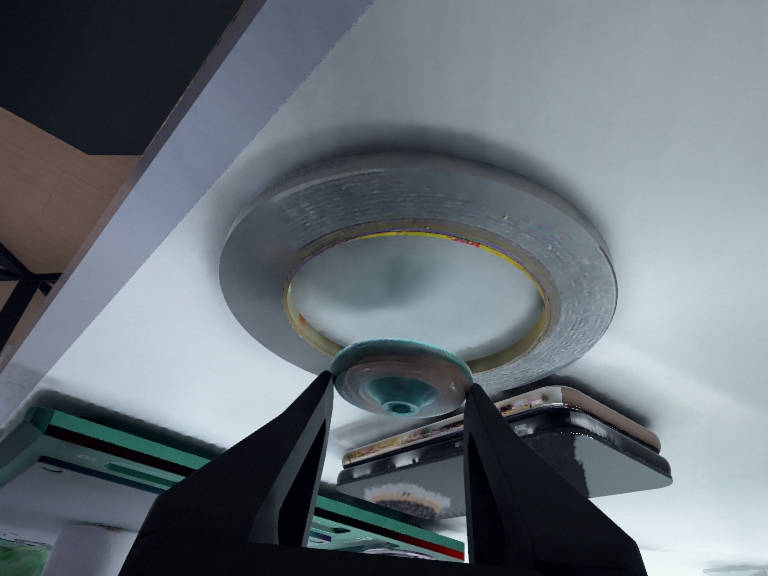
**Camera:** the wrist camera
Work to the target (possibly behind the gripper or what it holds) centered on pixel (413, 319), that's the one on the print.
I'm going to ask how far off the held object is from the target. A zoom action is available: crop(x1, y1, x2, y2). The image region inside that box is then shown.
crop(170, 120, 600, 550)
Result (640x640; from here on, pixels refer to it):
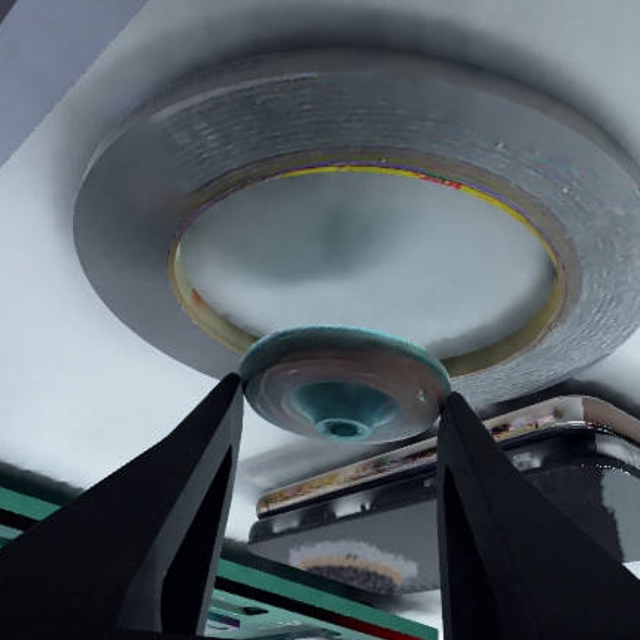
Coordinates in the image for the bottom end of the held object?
(345, 369)
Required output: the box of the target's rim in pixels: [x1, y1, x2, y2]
[173, 170, 558, 384]
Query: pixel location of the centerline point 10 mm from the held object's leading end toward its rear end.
(340, 414)
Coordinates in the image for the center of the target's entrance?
(362, 297)
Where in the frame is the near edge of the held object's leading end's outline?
(348, 319)
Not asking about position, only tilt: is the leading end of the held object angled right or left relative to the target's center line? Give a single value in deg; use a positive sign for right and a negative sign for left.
0.4
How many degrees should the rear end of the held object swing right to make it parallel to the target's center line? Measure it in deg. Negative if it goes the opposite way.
0.4
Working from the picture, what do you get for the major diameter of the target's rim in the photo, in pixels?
386 px
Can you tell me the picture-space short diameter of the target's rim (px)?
211 px
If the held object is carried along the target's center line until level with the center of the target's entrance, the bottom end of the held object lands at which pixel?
(349, 317)
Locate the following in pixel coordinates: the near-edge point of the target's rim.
(374, 171)
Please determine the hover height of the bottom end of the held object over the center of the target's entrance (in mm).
12.7 mm
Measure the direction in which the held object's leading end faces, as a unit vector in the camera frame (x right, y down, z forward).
[0.10, -0.81, 0.58]
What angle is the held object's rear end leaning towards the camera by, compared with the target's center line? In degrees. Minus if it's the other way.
-0.5
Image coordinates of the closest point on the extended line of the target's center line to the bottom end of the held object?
(358, 350)
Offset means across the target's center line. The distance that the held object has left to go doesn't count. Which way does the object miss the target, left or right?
left
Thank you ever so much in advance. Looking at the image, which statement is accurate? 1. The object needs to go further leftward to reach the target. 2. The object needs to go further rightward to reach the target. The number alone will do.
2
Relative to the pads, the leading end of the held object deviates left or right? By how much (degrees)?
right, 1.0°
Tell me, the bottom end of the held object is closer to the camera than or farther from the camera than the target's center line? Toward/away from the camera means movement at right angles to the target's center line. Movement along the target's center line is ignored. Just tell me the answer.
farther
